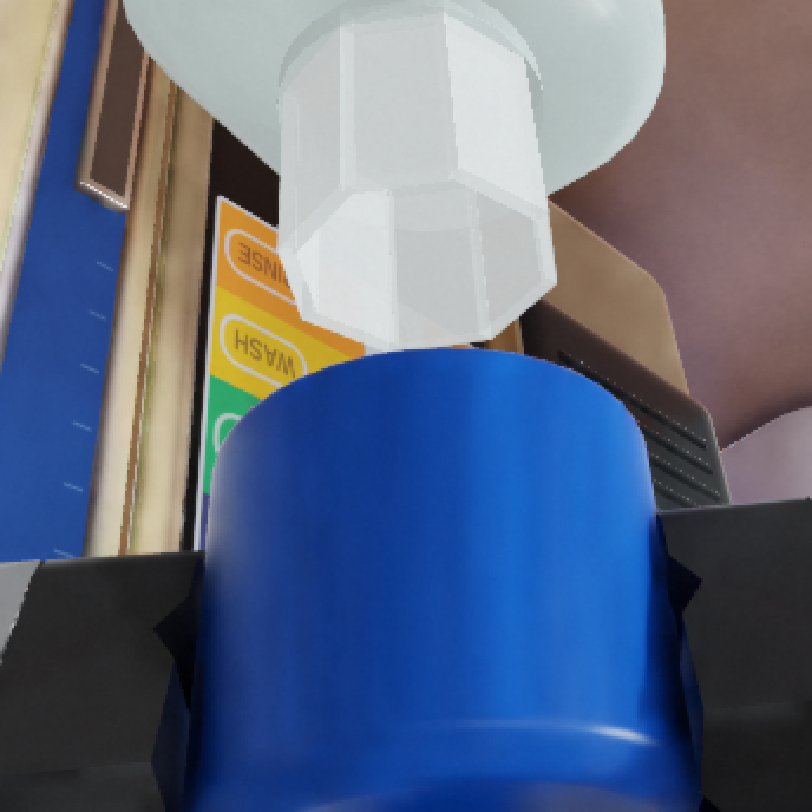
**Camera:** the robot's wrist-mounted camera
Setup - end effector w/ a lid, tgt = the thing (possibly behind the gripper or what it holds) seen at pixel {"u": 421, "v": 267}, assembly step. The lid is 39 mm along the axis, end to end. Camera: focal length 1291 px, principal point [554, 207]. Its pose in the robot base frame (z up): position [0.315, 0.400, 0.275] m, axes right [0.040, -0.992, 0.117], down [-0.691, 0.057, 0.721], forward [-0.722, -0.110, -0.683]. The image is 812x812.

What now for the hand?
Move the lid 6 mm away from the camera. Then push it straight on.
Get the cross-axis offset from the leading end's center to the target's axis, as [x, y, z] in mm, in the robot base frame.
[-5.5, 0.0, 0.0]
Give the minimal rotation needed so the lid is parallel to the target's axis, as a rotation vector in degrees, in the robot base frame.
[1, 1, 0]
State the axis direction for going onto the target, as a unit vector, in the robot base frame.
[0.00, 0.00, -1.00]
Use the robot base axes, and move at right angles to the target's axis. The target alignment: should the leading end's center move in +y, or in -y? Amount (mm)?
0 mm
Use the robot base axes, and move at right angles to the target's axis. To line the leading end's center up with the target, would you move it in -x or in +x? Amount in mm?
-x, 6 mm
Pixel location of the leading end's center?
[433, 470]
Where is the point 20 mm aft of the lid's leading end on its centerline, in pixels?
[445, 772]
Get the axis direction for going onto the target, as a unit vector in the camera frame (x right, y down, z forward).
[-0.12, -0.72, 0.68]
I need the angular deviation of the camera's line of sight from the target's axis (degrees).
48.9 degrees
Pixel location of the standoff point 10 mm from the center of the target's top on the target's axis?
[426, 363]
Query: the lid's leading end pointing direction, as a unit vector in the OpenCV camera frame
[-0.10, -0.73, 0.68]
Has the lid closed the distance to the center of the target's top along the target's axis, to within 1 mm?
No
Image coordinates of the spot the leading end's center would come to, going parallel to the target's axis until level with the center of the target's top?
[418, 222]
